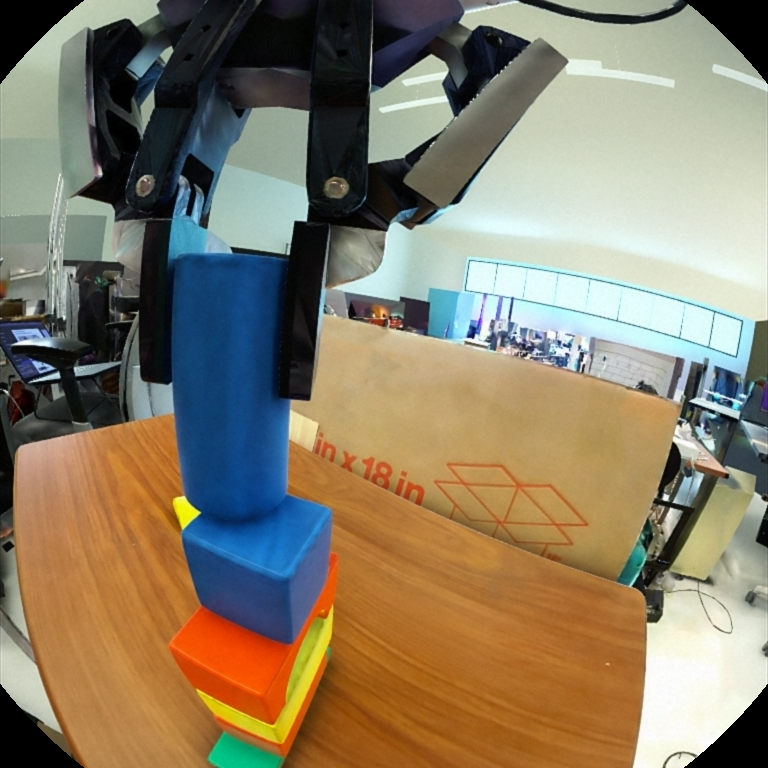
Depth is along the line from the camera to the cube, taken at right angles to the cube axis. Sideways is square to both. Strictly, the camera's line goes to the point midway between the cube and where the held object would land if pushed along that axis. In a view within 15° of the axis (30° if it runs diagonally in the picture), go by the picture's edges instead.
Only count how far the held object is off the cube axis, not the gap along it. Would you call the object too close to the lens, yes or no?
No

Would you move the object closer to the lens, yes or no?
Yes

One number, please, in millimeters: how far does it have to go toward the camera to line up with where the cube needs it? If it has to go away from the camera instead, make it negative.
+14 mm

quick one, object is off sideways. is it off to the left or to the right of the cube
to the left
